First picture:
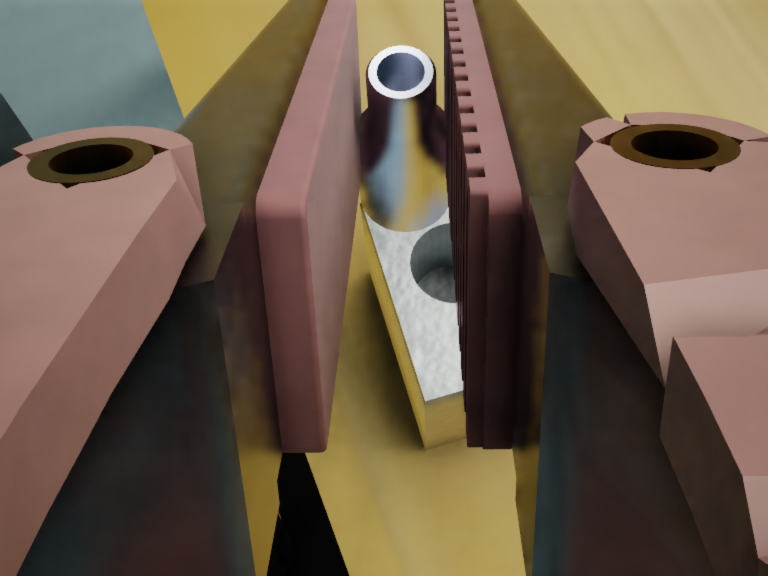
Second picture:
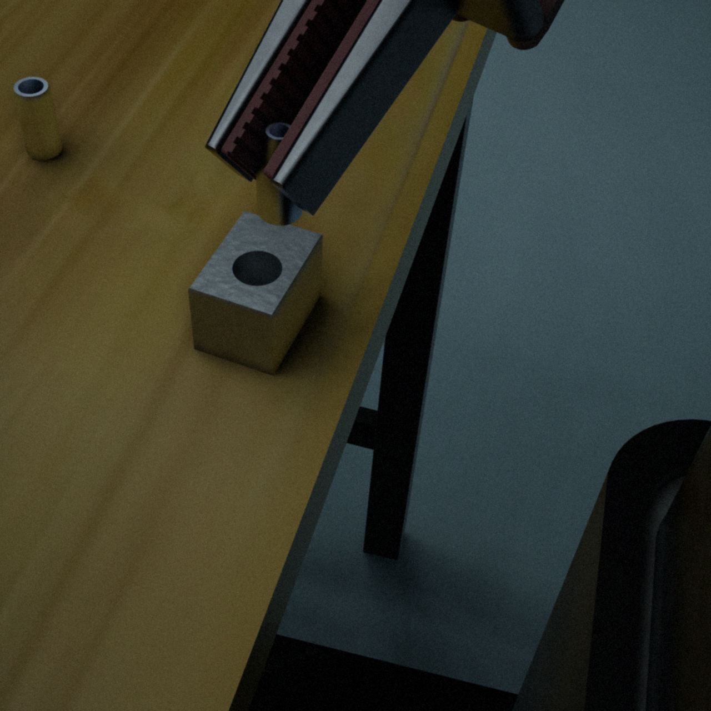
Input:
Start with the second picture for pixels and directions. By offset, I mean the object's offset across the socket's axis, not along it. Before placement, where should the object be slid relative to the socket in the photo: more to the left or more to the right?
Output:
It should be slid more to the left.
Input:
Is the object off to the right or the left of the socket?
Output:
It's off to the right.
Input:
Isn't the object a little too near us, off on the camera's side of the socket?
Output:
Yes
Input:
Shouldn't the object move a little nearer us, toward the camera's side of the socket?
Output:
No
